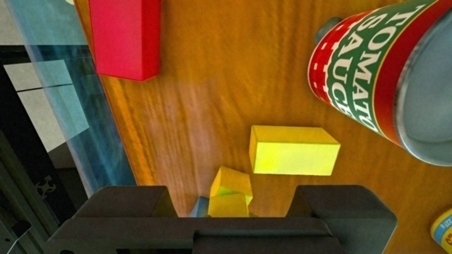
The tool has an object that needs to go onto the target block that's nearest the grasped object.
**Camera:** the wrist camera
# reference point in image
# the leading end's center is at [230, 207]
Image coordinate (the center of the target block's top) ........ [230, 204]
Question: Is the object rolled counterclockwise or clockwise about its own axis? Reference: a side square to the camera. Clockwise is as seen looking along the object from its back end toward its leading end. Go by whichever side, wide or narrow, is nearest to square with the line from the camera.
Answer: counterclockwise
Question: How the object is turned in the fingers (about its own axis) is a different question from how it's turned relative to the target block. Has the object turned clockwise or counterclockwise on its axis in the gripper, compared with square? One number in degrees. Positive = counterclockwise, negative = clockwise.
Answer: 9
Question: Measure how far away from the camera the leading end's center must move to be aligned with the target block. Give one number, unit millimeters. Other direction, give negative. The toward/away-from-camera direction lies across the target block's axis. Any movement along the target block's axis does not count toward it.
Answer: -2.6
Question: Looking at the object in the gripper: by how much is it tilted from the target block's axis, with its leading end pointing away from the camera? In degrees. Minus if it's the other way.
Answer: -1
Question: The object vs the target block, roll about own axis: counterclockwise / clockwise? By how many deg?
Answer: counterclockwise, 31°
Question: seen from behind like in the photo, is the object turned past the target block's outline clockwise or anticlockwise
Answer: anticlockwise
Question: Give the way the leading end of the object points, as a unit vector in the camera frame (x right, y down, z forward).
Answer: [0.02, -0.42, 0.91]
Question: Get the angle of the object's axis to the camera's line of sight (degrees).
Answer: 48°
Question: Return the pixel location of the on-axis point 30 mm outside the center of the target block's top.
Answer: [230, 238]
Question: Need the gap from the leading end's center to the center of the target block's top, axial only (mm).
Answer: 1.1 mm
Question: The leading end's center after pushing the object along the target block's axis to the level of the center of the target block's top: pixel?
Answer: [230, 206]
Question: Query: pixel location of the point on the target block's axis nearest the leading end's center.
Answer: [230, 205]
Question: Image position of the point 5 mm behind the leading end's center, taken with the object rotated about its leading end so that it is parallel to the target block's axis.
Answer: [230, 212]
